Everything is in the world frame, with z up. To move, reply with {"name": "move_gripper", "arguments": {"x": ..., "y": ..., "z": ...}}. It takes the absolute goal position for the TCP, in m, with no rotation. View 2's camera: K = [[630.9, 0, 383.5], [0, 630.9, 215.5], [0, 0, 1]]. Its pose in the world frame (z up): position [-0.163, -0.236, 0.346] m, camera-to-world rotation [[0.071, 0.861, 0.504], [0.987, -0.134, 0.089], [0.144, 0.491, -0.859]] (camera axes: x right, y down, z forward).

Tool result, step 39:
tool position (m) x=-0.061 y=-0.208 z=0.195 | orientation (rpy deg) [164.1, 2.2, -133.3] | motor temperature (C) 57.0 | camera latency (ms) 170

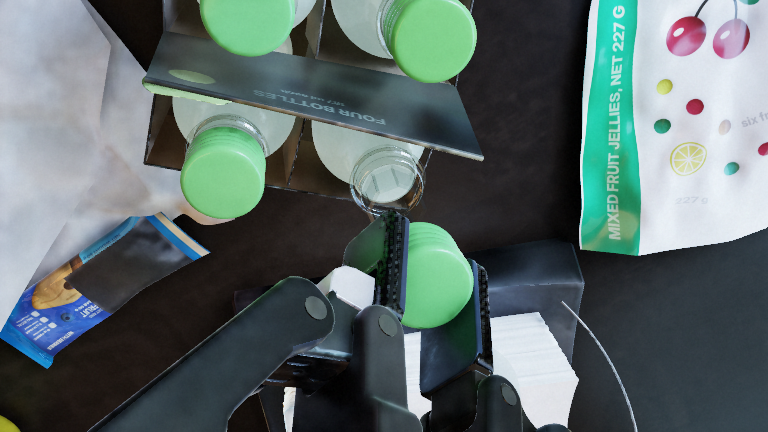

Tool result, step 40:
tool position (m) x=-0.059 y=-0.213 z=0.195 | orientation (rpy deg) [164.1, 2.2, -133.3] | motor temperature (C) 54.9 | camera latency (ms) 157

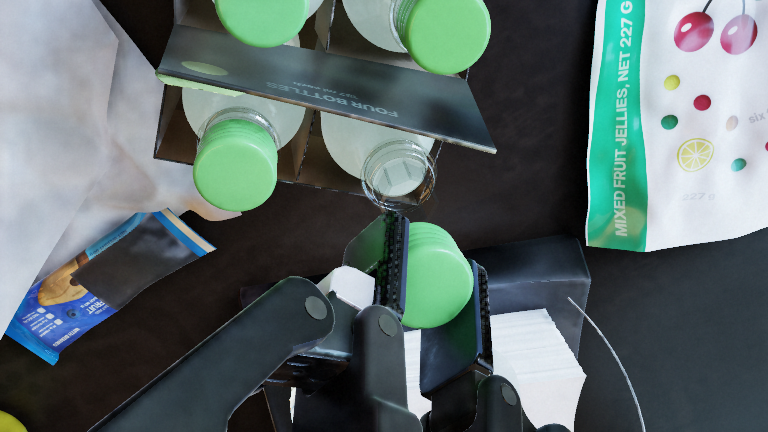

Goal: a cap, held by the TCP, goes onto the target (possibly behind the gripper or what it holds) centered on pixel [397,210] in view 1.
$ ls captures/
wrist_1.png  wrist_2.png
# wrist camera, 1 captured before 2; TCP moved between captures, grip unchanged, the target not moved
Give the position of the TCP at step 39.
x=-0.061 y=-0.208 z=0.195
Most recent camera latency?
157 ms
